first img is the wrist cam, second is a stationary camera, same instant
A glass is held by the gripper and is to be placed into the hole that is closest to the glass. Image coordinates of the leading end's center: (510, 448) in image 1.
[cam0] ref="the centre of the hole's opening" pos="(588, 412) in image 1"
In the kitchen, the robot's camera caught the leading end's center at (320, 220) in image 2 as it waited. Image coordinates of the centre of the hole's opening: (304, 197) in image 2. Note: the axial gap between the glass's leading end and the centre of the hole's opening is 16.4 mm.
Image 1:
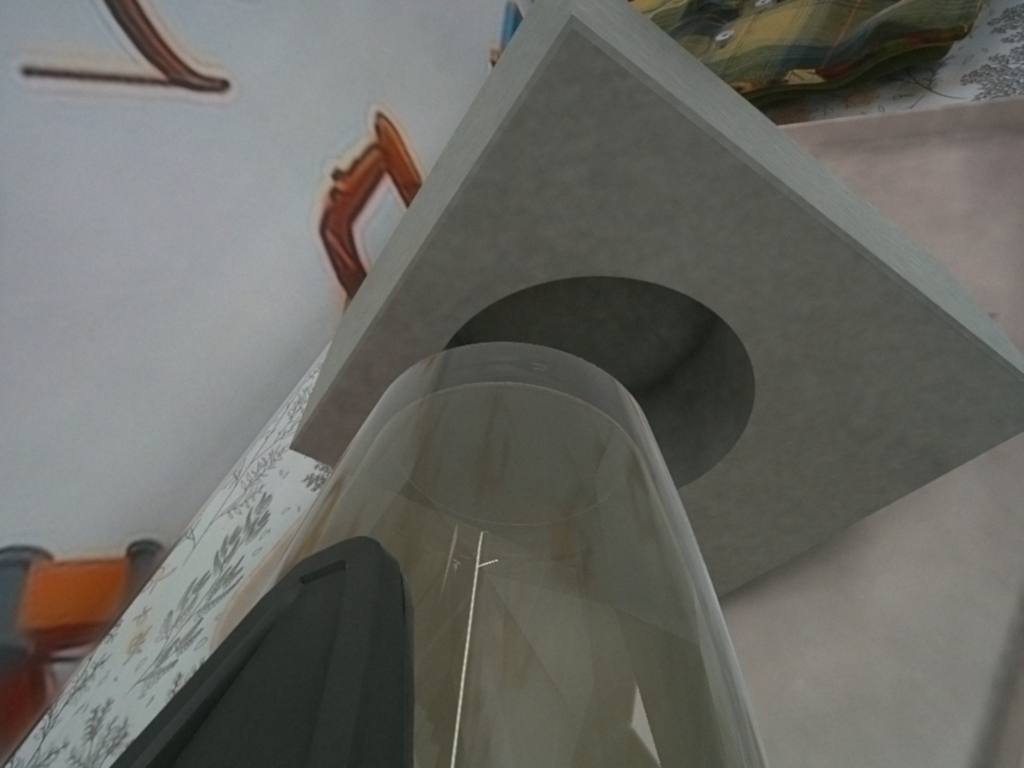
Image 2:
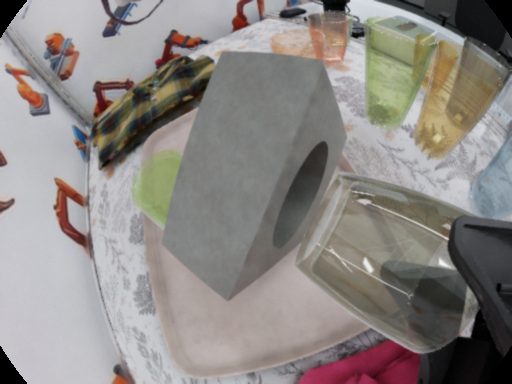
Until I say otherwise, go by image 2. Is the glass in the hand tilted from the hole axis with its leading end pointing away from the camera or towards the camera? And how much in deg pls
away, 2 degrees

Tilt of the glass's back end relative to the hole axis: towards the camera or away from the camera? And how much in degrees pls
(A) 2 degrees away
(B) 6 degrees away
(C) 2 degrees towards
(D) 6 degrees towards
C

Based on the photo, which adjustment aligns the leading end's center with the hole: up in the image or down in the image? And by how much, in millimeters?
up, 7.5 mm

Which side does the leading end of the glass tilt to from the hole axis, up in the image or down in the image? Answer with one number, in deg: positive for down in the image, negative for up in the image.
0

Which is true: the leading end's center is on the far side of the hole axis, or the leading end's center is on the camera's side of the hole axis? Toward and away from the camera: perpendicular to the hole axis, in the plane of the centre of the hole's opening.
camera's side

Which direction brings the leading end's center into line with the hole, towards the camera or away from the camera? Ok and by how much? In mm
away, 15.6 mm

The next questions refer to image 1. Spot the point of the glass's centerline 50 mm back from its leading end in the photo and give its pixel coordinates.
(486, 714)

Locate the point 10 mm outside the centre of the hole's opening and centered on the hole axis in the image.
(590, 445)

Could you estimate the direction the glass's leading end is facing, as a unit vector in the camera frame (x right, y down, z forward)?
[0.06, -0.66, 0.75]

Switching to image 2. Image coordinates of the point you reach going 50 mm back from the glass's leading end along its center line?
(405, 262)

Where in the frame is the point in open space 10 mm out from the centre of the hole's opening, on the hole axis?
(319, 204)

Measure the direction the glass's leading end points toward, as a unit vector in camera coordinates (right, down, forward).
[-0.80, -0.40, 0.45]

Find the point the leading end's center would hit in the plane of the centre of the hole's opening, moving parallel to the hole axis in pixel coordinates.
(292, 206)

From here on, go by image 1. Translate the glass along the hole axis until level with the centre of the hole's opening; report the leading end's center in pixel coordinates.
(514, 391)
